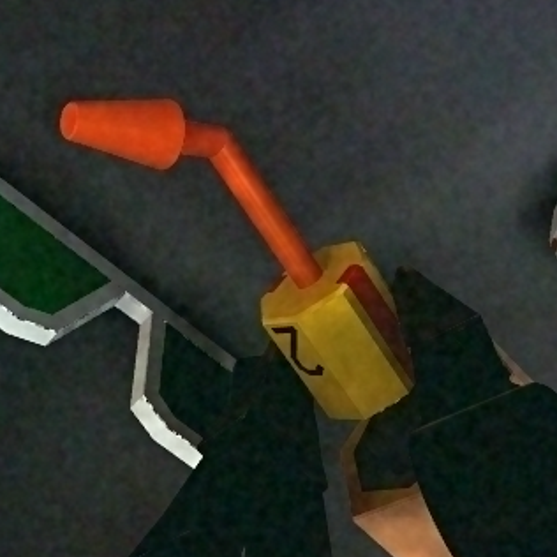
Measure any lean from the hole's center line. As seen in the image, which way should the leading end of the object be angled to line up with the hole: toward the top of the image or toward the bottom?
top
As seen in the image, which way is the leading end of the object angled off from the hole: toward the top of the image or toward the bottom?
bottom
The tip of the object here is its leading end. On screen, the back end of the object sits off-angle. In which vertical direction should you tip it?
Down
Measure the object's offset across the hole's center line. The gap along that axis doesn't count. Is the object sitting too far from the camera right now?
No
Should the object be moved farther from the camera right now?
Yes
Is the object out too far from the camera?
No
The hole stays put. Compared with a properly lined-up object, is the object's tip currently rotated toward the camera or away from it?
The tip is rotated 7° away from the camera.
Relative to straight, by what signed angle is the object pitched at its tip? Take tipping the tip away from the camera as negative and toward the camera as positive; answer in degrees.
-7°
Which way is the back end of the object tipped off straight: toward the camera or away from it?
The back end is tipped toward the camera.
